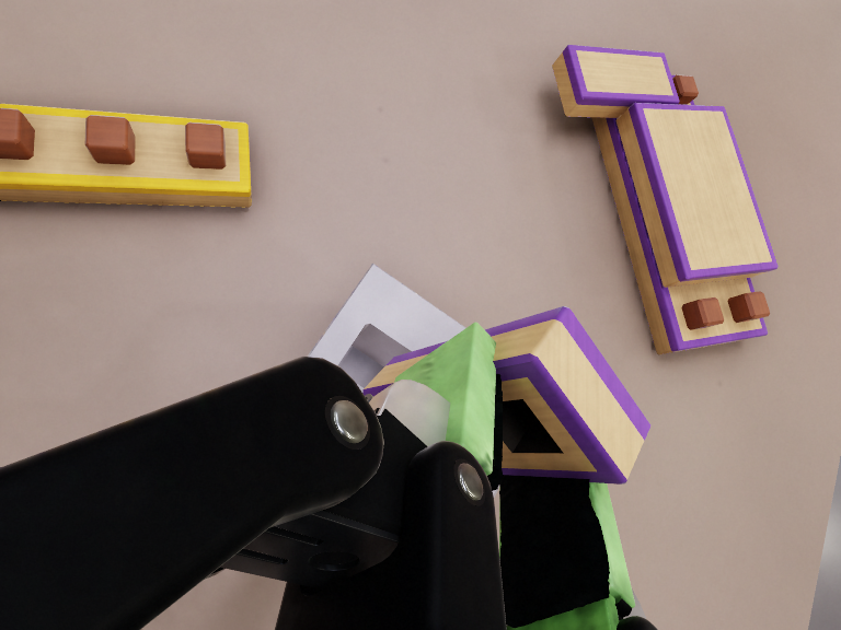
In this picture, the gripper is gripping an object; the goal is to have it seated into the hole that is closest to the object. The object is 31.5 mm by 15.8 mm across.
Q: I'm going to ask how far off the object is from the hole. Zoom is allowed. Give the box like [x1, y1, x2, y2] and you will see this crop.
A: [310, 150, 700, 540]
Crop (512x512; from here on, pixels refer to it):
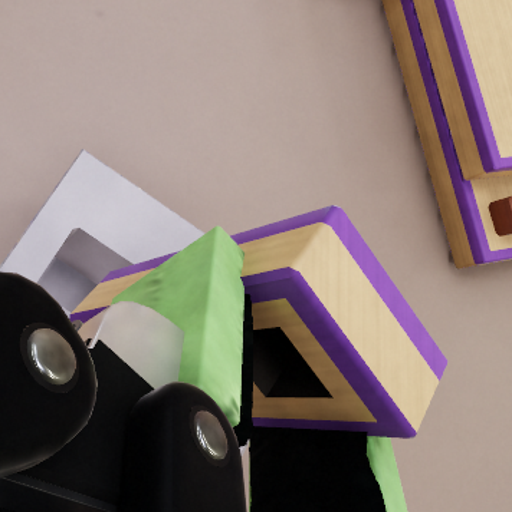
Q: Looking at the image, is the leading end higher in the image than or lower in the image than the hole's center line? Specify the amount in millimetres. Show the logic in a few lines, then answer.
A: Leading end at [132, 346], hole at [113, 294]
Gap along the axis ≈ 13.8 mm
Pushed straight in, it lands at [116, 349]
Its miss has a component of 53.0 px down in the image
Scale that way ≈ 4.2 px/mm
Offset = 53.0 / 4.2 = 12.6 mm
Answer: 12.6 mm lower
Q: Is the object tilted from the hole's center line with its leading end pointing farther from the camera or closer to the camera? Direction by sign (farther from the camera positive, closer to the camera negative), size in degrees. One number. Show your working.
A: If it were straight, the object would be seen about 17° from end-on
It's seen about 33° from end-on
Its rear end leans 33 - 17 = 16° farther from the camera, so its leading end points closer to the camera
Answer: -16
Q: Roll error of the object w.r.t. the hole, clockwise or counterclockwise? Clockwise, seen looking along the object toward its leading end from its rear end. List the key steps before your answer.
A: Across its leading end, its midline runs from [88, 292] to [175, 398]
Matched to the hole, that would run from [78, 305] to [183, 385]
So it's rolled about 13° clockwise
Answer: clockwise
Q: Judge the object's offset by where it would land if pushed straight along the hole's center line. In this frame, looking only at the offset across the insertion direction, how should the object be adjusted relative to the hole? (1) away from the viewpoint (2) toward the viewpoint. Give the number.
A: 1
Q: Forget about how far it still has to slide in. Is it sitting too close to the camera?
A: Yes
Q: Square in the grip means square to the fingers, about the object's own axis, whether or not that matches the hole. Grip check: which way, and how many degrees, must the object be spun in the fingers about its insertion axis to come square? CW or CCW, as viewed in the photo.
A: CCW 8°
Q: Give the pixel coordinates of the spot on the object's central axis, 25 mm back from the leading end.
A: [204, 339]
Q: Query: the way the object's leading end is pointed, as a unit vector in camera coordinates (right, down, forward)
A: [-0.56, 0.22, 0.80]
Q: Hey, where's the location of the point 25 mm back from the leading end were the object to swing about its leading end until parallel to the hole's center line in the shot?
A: [171, 340]
